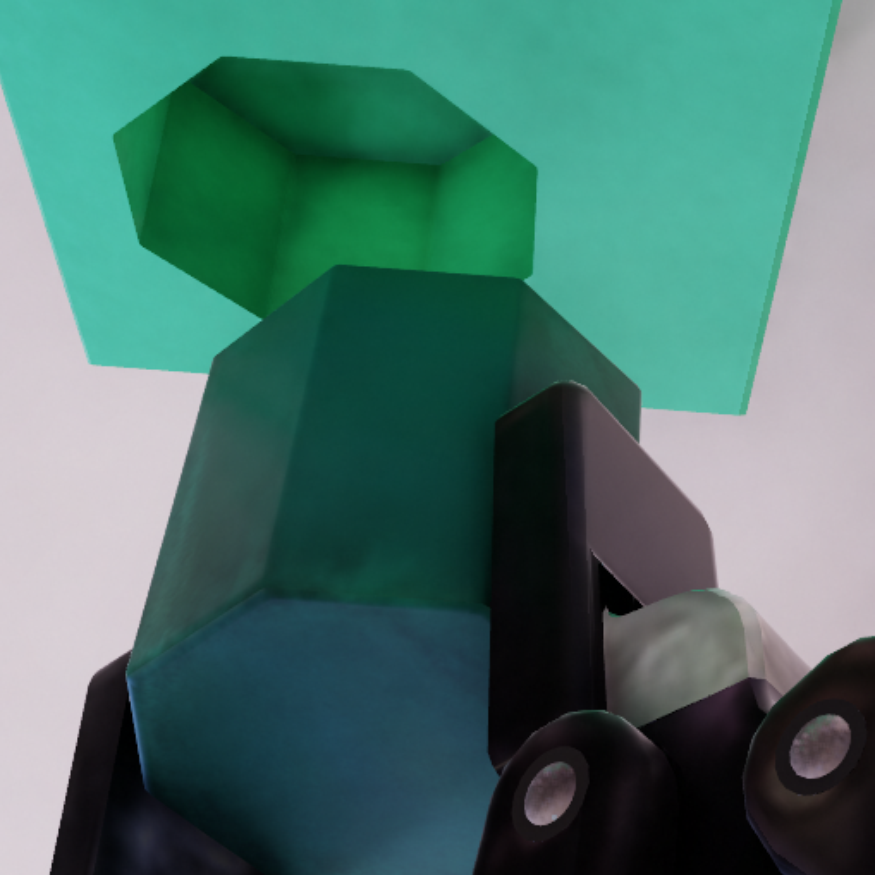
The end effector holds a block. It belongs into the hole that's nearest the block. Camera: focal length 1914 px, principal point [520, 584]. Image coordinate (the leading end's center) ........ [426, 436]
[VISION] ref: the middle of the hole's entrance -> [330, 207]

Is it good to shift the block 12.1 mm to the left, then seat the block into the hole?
No. Swing the block's tail end 16 deg further from the camera, pivoting on its leading end. Then make that move, and guide it straight in.

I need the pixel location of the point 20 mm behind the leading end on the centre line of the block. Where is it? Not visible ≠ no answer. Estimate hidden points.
[403, 591]

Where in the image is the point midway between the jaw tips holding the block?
[383, 578]

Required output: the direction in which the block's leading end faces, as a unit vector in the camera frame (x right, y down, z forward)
[0.07, -0.72, 0.69]

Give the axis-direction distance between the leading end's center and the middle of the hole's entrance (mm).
24.6

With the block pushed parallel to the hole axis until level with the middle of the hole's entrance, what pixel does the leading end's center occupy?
[452, 226]

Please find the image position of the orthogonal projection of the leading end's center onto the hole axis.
[297, 417]
